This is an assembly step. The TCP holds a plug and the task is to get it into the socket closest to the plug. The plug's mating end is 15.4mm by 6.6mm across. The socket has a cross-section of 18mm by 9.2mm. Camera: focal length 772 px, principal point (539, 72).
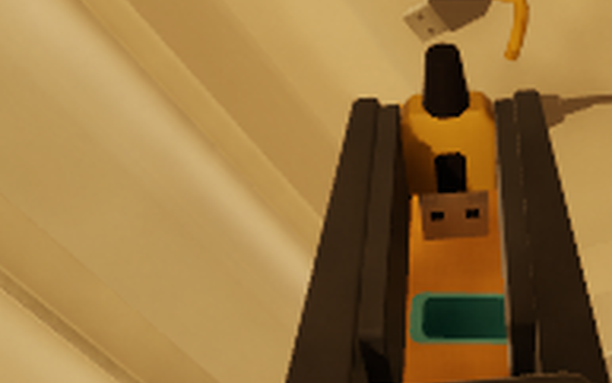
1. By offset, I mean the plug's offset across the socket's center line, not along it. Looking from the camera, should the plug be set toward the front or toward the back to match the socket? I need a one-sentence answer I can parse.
It should be set toward the front.
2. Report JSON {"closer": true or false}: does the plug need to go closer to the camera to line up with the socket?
{"closer": true}
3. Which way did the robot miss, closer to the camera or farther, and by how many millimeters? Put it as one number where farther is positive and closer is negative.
+6 mm
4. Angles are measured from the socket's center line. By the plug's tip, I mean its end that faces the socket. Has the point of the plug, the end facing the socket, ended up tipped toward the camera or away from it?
Away from it
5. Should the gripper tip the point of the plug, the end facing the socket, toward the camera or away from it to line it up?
Toward the camera
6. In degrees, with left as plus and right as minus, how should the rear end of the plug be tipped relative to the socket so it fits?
-6°
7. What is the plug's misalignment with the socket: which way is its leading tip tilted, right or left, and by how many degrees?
Right, 6 degrees
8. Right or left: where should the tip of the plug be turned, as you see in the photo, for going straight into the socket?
left
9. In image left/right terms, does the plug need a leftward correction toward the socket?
No
